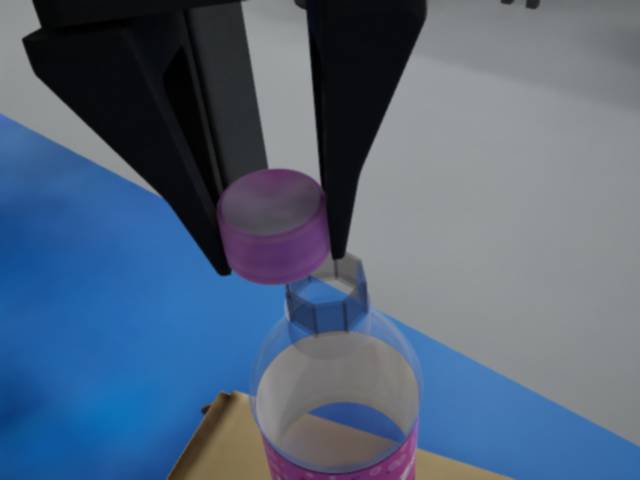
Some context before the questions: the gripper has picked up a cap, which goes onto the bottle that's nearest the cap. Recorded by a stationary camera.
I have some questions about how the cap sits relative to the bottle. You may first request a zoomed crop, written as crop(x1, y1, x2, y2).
crop(150, 100, 400, 350)
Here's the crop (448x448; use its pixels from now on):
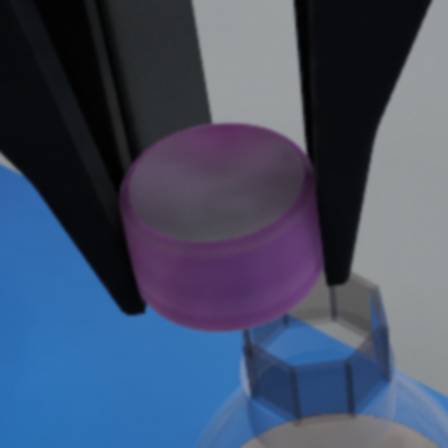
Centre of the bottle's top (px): (312, 315)
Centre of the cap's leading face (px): (229, 260)
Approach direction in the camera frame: [0.08, 0.73, 0.68]
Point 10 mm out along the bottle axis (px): (307, 270)
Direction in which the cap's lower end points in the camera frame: [0.07, 0.71, 0.70]
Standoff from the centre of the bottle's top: 9 mm
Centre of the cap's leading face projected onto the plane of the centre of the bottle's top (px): (236, 299)
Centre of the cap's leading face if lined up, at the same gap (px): (308, 276)
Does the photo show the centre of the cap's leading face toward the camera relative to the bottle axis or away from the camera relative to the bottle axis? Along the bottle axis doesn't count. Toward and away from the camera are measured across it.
Away
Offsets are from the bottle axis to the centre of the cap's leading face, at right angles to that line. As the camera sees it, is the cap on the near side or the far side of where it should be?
the far side
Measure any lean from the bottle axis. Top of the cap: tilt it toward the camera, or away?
Away
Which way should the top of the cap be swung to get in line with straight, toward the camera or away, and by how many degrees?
Away from the camera, 2°
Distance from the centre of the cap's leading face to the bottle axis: 13 mm
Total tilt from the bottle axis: 2 degrees
